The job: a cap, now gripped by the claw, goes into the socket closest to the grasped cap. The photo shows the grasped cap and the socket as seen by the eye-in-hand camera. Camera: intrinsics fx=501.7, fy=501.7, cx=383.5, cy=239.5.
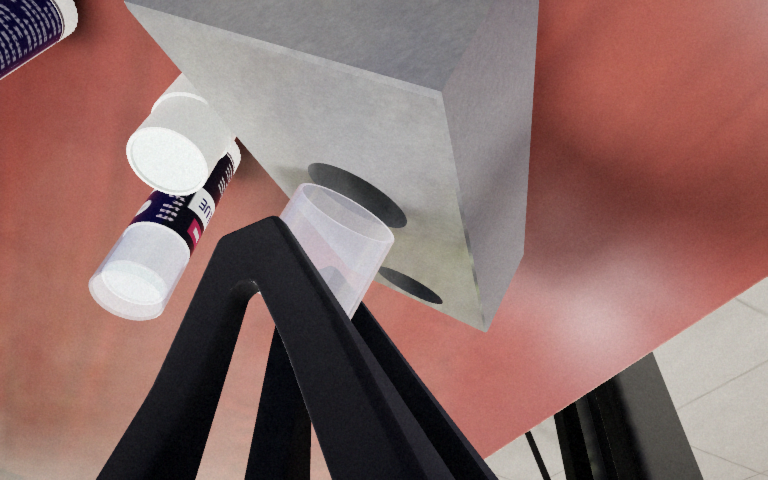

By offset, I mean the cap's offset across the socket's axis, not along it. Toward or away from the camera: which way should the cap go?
Toward the camera
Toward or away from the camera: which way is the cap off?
Away from the camera
